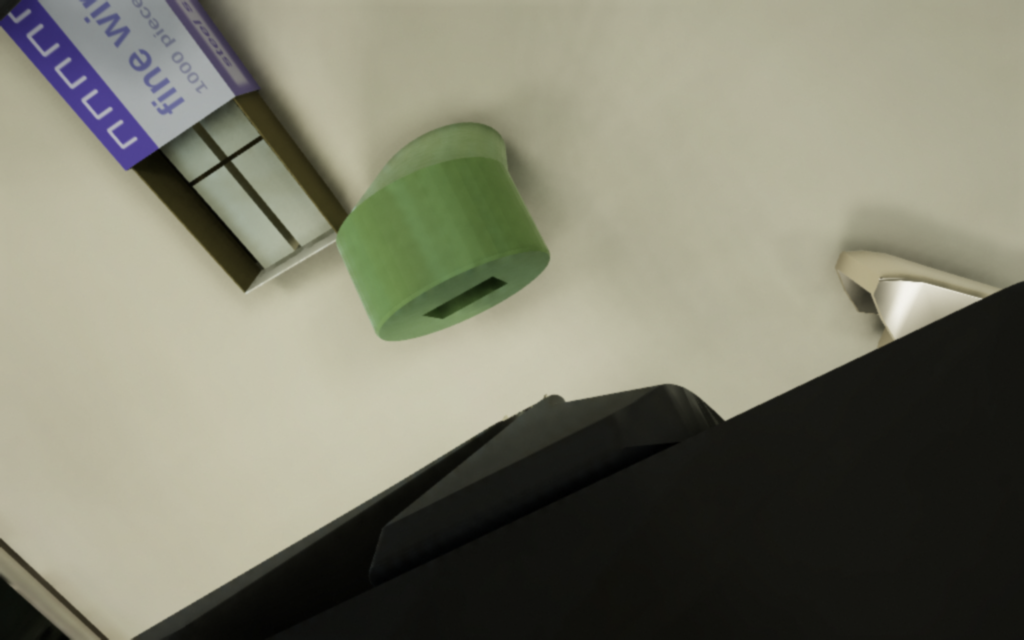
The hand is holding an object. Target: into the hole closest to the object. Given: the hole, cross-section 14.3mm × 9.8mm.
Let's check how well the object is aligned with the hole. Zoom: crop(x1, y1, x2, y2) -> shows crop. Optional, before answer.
crop(390, 210, 620, 440)
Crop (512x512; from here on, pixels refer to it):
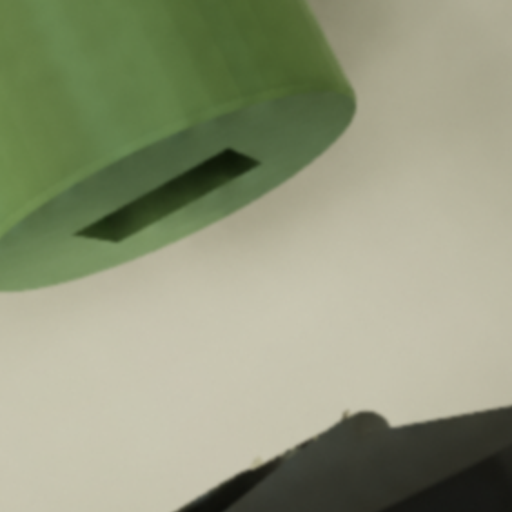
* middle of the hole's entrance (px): (170, 197)
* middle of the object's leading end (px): (298, 440)
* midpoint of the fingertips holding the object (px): (338, 510)
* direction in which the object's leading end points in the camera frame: [-0.48, -0.87, -0.02]
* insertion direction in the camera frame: [-0.43, -0.88, 0.17]
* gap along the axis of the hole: 21.8 mm
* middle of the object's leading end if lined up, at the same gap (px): (287, 443)
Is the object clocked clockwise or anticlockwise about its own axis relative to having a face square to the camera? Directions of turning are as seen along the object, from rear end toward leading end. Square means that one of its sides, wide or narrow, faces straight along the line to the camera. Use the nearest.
anticlockwise
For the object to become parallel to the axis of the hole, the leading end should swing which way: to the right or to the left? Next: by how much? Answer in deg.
right, 3°
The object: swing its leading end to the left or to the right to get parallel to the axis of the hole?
right
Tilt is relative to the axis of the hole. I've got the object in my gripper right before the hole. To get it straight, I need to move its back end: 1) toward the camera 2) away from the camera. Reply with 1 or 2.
1
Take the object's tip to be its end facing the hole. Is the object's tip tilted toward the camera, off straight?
Yes.
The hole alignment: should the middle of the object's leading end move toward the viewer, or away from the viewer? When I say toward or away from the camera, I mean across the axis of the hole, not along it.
toward
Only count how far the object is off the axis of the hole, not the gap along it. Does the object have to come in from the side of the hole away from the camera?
Yes
